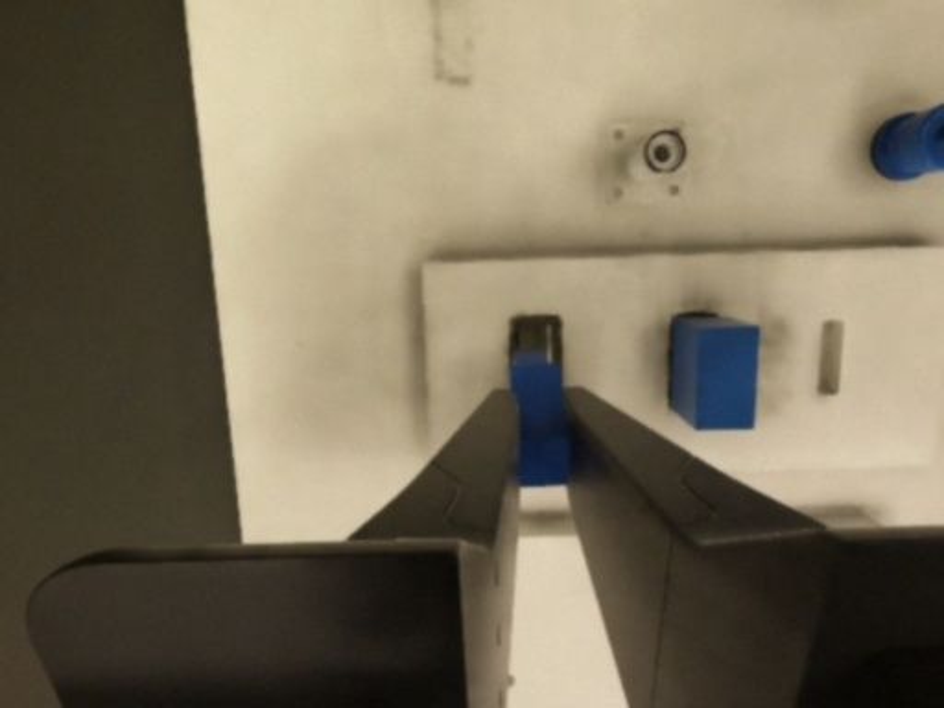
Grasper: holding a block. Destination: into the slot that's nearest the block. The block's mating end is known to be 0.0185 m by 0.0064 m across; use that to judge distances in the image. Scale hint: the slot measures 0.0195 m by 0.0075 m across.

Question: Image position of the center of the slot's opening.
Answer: (535, 368)
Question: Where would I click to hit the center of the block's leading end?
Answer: (530, 389)
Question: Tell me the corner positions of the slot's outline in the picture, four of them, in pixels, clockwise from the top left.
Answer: (518, 326), (552, 325), (552, 409), (520, 409)
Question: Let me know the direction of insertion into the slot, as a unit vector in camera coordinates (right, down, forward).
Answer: [0.02, -0.18, 0.98]
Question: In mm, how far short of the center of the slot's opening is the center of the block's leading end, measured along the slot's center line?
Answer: Hard to tell when looking along the axis: roughly 5 to 20 mm. A side view would settle it.
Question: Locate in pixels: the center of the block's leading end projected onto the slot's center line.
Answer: (540, 378)
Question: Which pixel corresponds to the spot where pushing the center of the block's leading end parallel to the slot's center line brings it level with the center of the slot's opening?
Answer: (527, 378)
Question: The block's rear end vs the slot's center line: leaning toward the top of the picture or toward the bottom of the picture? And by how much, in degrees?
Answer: down, 14°
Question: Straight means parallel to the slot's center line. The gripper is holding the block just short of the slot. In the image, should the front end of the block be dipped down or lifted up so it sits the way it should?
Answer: down
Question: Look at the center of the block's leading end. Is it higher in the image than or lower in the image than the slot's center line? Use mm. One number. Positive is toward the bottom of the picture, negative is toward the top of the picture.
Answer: 2.3
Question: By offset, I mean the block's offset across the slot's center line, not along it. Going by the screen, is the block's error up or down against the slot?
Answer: The error is down on the screen.
